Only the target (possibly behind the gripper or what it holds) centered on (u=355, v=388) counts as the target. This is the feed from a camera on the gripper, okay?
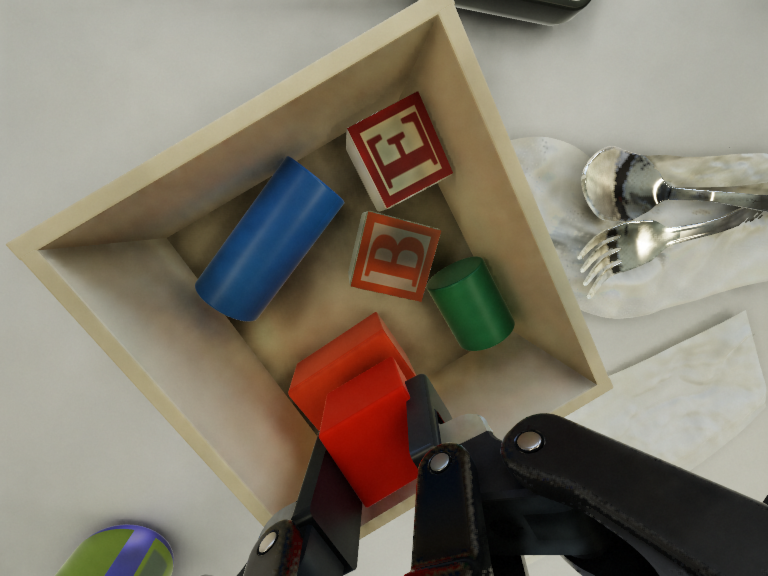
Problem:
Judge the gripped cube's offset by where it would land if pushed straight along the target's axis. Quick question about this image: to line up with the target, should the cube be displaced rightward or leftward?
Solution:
It should be displaced leftward.
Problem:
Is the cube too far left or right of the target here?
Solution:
right
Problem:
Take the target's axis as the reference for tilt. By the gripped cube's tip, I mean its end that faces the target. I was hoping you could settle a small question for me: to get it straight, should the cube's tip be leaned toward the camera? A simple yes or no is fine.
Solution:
Yes
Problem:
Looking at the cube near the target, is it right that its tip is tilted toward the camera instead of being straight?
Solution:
No
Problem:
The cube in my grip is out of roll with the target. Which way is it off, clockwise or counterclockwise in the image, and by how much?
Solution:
Clockwise, by 4°.
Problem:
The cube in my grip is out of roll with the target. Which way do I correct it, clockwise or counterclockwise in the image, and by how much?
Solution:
Counterclockwise, by 4°.
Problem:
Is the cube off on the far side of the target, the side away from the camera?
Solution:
Yes
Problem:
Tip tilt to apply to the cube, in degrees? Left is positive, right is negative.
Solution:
+2°
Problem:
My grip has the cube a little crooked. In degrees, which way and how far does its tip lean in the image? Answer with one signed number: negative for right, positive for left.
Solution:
-2°
